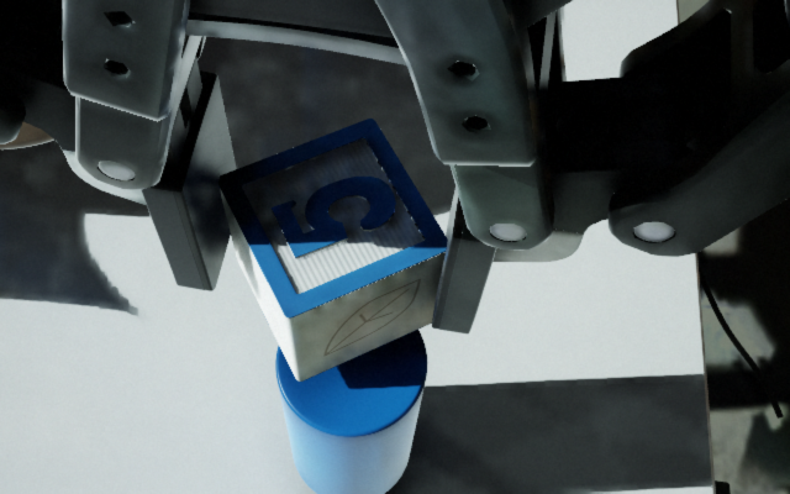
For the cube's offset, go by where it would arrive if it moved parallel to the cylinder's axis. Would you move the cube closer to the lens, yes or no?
Yes
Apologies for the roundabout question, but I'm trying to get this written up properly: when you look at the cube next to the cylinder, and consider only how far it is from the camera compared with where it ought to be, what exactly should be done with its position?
Move it closer to the camera
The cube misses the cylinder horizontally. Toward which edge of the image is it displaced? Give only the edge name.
left
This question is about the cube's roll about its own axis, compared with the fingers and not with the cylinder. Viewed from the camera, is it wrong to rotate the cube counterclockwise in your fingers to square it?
Yes
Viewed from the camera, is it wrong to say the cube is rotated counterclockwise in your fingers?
No
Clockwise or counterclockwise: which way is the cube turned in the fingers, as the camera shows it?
counterclockwise
